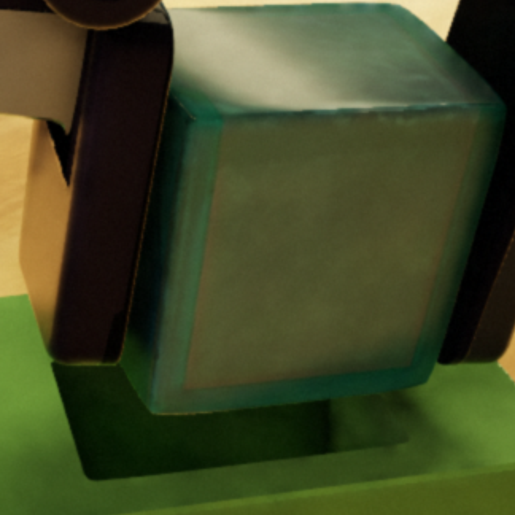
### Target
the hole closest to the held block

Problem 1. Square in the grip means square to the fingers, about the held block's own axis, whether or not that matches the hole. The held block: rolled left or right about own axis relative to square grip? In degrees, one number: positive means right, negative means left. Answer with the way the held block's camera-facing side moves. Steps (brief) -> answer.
Across its bottom, its midline runs from [108, 353] to [377, 323]
Square in the fingers, that would run from [102, 340] to [386, 336]
So it's rolled about 9° right
=> 9
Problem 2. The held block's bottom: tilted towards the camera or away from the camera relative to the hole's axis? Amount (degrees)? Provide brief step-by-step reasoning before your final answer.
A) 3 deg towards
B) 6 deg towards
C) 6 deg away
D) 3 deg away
If it were straight, the held block would be seen about 62° from end-on
It's seen about 56° from end-on
Its top leans 62 - 56 = 6° towards the camera, so its bottom points away from the camera
=> C
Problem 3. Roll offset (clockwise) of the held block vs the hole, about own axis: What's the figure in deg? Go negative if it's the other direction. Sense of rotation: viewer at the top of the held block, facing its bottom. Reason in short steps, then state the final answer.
Across its bottom, its midline runs from [108, 353] to [377, 323]
Matched to the hole, that would run from [102, 339] to [386, 336]
So it's rolled about 9° counterclockwise
=> -9
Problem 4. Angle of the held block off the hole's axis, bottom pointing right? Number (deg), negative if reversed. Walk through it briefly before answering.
Bottom at [247, 338]
30 mm back along its center line: [301, 92]
If it were straight, that would be at [253, 75]
The difference has a component of 47.6 px right
At about 10.12 px/mm, that's 47.6 / 10.12 = 4.7 mm
Its top leans asin(4.7 / 30) = 9° that way, so its bottom points left
=> -9
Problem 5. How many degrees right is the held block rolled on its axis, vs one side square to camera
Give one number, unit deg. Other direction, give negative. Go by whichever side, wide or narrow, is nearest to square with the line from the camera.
31
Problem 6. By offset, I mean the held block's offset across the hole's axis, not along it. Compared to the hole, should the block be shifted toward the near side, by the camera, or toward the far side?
Toward the near side, 2.1 mm.
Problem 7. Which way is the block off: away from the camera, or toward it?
away
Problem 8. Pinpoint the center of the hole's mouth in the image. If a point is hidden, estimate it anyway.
[221, 399]
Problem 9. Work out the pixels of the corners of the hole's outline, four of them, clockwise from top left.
[47, 360], [334, 327], [413, 442], [87, 484]
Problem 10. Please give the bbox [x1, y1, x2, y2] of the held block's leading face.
[71, 263, 430, 426]
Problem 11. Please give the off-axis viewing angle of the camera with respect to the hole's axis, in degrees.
59
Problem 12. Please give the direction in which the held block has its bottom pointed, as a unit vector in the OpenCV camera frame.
[-0.12, 0.78, 0.62]
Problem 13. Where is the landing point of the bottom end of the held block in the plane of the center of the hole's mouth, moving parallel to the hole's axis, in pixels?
[246, 390]
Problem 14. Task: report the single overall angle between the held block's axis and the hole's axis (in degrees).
11
